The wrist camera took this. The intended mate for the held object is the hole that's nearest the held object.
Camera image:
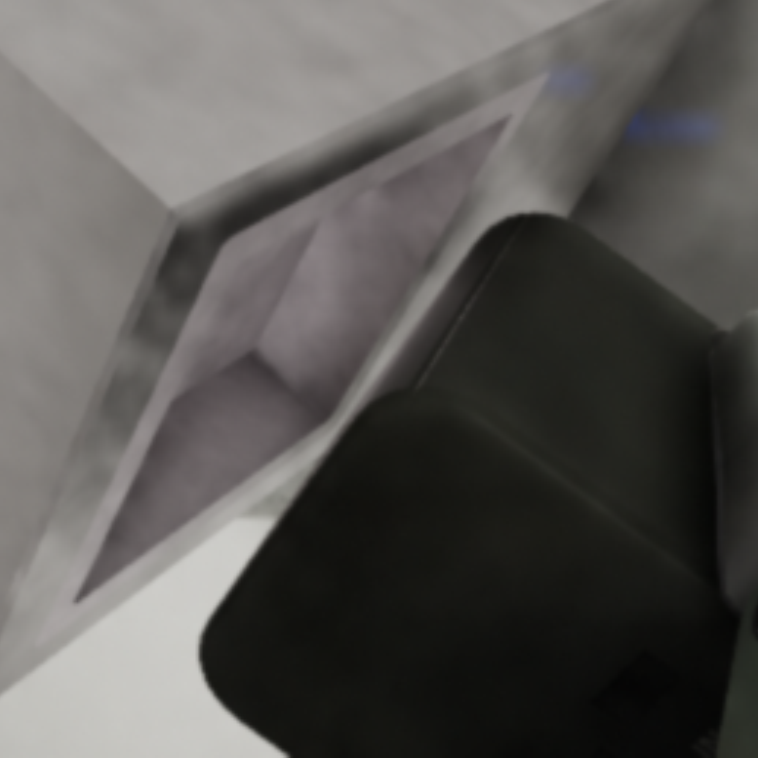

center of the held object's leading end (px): [350, 414]
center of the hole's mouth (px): [294, 358]
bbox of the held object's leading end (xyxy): [181, 202, 503, 648]
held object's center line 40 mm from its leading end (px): [663, 641]
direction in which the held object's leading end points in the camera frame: [-0.81, -0.59, -0.02]
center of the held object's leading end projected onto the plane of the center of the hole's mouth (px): [308, 375]
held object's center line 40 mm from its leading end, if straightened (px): [646, 689]
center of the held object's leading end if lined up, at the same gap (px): [338, 399]
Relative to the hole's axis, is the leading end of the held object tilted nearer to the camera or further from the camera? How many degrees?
nearer, 12°
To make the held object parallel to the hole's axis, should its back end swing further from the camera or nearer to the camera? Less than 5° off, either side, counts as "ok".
nearer
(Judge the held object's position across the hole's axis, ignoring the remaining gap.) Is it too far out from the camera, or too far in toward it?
Too far out from the camera, 9.4 mm.
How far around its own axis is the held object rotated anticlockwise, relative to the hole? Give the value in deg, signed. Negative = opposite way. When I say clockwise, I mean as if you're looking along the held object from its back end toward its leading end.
-8
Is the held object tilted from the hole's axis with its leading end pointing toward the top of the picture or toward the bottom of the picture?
down
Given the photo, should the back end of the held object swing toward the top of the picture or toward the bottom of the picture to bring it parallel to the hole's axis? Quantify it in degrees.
down, 7°
